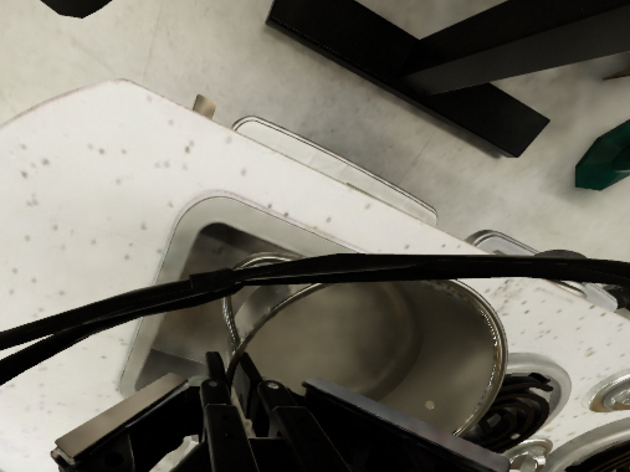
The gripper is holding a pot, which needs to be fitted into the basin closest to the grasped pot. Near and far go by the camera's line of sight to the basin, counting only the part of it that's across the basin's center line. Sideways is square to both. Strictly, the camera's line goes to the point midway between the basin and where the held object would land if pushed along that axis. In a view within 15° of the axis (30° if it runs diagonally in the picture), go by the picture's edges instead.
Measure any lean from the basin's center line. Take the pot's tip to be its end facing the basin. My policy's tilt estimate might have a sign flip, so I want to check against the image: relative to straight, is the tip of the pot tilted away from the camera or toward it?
The tip is tilted away from the camera.

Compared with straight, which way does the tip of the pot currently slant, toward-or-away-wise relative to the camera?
Away from the camera

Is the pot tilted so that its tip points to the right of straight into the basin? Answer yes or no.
yes

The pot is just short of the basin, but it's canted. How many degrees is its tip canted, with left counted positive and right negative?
-2°

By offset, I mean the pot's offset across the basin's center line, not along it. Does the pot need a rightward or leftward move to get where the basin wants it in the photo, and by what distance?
Leftward, 21.7 mm

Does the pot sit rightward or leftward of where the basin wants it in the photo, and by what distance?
Rightward, 21.7 mm

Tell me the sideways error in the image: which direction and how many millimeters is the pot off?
Right, 21.7 mm

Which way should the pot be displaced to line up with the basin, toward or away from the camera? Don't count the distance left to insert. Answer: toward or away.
away

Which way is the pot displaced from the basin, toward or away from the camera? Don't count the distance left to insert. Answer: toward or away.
toward

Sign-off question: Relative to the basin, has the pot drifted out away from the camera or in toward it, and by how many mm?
In toward the camera, 28.4 mm
